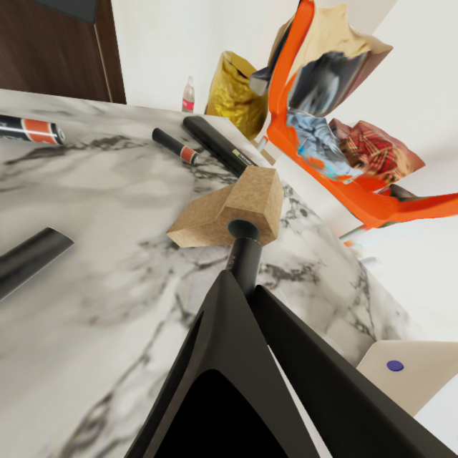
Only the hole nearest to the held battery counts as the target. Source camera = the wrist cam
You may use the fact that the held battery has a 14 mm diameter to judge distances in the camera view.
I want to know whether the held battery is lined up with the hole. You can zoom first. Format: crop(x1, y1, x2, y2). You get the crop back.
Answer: crop(180, 190, 290, 300)
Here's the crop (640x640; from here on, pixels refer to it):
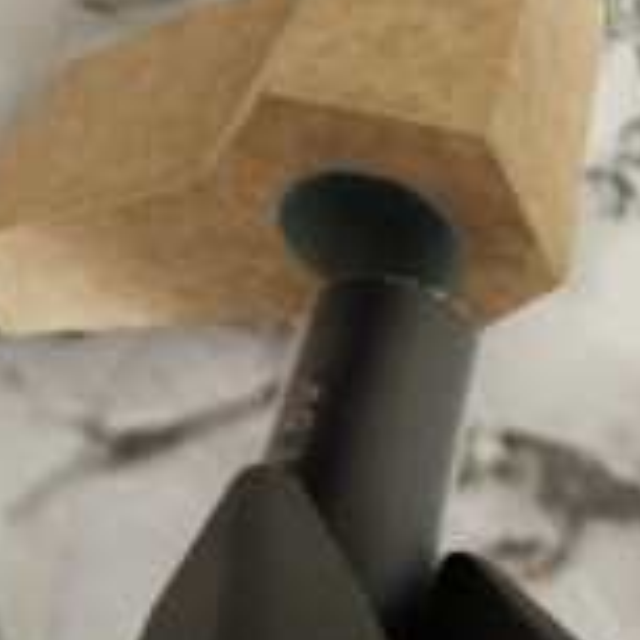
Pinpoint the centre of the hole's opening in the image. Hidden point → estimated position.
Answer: (365, 238)
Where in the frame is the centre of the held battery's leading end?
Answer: (397, 318)
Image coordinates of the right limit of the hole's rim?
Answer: (454, 268)
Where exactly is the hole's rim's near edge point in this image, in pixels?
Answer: (383, 178)
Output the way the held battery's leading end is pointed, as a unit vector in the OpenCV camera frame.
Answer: [0.31, -0.81, 0.50]
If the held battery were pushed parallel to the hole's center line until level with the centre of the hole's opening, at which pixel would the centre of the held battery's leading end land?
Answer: (413, 265)
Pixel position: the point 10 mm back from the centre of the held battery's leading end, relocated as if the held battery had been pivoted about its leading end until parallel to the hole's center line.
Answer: (363, 427)
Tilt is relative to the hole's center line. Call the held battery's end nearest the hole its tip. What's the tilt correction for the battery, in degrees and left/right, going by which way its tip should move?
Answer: 2° right
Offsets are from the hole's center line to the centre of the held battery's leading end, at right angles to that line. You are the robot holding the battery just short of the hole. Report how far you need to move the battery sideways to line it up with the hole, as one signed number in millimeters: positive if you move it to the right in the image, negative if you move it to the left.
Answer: -4.5 mm
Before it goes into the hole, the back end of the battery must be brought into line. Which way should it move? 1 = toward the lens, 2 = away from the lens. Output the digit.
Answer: 1
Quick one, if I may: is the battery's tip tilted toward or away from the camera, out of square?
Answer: Toward
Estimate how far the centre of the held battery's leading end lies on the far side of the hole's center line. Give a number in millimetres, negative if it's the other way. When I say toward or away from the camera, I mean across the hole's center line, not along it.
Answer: 1.4
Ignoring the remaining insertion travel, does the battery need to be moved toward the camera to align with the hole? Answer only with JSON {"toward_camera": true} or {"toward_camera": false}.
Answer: {"toward_camera": true}
